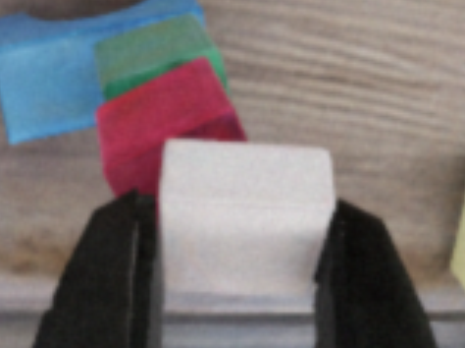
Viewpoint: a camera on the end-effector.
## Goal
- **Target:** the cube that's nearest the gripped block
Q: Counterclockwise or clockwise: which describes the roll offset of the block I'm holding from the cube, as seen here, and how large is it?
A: Clockwise, 23°.
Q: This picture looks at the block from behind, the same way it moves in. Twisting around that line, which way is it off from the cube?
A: Clockwise.
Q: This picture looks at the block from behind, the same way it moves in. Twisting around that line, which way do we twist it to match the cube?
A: Counterclockwise.
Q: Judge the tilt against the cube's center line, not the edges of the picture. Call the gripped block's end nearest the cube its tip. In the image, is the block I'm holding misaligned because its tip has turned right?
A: Yes
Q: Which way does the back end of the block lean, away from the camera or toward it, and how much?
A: Away from the camera, 13 degrees.
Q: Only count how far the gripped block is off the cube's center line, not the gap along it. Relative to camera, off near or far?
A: Near
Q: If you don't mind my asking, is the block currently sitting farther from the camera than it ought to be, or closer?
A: closer
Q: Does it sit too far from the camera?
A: No.
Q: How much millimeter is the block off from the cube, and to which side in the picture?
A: 9.1 mm to the right
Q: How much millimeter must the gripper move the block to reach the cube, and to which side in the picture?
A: 9.1 mm to the left
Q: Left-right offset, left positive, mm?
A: -9.1 mm
